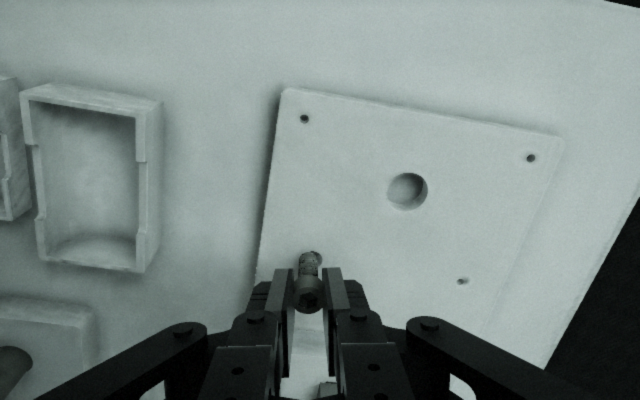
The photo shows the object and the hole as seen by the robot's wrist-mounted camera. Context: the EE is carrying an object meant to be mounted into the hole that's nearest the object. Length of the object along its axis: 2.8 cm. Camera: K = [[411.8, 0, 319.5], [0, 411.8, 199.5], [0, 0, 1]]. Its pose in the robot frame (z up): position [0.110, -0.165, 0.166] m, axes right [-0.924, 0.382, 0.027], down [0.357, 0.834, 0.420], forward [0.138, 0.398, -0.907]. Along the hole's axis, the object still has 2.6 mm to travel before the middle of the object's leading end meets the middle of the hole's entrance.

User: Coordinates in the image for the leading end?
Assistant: (308, 260)
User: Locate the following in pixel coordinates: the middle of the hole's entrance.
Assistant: (312, 260)
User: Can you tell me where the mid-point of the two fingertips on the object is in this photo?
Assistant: (308, 299)
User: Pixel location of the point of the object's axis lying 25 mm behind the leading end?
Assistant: (308, 296)
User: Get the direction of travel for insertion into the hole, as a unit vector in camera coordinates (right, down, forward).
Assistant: [-0.03, -0.42, 0.91]
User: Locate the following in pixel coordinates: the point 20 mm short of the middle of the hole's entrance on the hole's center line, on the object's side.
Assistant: (312, 288)
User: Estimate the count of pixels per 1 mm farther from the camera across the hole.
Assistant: 2.0
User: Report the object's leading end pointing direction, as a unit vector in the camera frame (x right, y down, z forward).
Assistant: [-0.03, -0.40, 0.92]
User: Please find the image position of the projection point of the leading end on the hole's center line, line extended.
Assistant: (312, 263)
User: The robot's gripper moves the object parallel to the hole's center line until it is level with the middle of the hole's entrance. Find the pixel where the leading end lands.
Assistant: (308, 256)
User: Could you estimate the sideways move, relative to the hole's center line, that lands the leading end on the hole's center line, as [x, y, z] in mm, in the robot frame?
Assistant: [-0.9, 2.3, 0.0]
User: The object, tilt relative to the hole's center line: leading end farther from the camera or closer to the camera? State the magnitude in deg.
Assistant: Farther, 1 degree
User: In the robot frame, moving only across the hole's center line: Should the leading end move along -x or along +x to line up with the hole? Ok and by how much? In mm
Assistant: -x, 0.9 mm
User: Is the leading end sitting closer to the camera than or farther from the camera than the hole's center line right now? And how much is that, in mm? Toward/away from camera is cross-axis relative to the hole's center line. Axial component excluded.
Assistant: Closer, 1.8 mm
